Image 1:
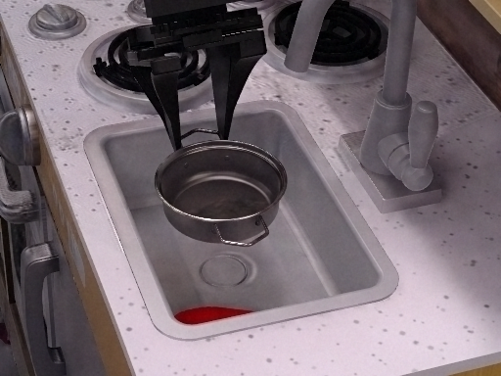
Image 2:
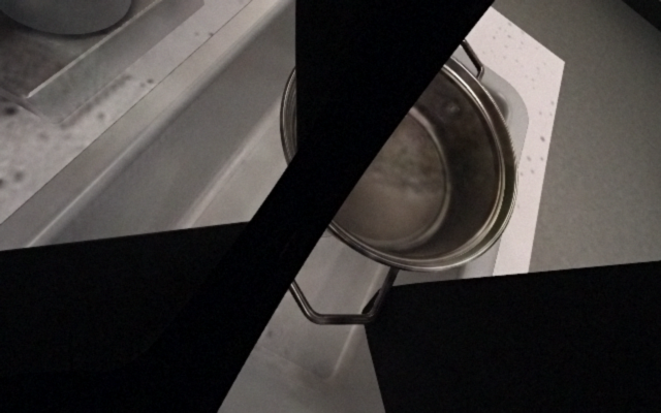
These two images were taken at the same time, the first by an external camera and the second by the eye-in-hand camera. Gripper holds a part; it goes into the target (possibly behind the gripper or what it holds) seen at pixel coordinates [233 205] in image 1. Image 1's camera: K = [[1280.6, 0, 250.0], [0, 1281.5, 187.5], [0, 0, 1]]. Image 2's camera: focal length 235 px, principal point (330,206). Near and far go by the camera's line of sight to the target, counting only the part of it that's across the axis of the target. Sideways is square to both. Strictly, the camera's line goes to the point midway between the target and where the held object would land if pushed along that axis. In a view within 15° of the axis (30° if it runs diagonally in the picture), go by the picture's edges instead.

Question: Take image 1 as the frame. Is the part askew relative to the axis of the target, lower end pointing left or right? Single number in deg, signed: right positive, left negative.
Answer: 1
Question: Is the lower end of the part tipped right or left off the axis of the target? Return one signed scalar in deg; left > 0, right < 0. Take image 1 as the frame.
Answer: -1
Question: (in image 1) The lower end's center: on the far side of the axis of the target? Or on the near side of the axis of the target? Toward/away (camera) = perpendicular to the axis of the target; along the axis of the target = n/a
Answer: near side
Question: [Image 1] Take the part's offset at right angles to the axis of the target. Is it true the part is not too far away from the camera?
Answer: Yes
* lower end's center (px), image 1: (221,209)
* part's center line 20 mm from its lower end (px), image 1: (221,189)
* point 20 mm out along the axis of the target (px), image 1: (234,184)
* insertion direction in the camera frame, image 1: [-0.03, 0.79, 0.62]
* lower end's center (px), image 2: (378,166)
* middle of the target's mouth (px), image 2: (347,168)
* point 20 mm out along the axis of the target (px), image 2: (362,149)
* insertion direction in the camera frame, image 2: [-0.26, 0.25, 0.93]
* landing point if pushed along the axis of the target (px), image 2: (374,170)
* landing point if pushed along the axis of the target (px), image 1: (221,214)
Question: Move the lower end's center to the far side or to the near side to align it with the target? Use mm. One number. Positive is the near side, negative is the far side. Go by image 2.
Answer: 10.6
